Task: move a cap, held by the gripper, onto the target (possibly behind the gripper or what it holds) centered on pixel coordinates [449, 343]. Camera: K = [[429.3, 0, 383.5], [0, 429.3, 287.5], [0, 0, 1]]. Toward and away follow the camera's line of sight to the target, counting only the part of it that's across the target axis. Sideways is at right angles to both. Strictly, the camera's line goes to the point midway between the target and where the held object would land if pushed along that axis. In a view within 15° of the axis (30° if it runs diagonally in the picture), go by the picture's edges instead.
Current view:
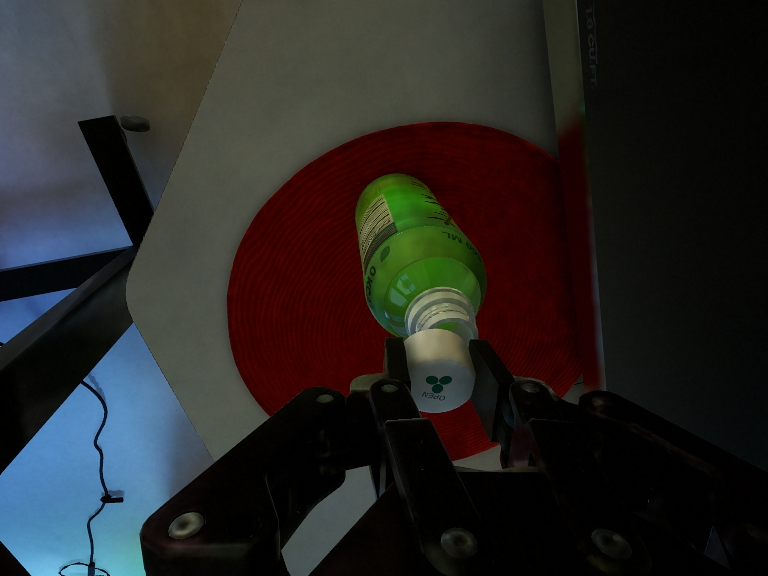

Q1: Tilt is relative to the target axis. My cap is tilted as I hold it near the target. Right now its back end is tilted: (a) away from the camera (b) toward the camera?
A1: a
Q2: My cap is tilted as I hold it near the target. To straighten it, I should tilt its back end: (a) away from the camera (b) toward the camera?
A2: b
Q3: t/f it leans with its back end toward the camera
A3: false
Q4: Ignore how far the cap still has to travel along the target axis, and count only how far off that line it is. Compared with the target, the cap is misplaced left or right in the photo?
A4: Left
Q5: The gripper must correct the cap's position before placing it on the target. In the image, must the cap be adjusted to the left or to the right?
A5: To the right
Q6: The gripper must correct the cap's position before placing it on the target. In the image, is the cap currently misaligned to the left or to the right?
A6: To the left
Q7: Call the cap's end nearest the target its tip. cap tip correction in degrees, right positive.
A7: -5.6
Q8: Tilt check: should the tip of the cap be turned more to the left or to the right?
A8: left
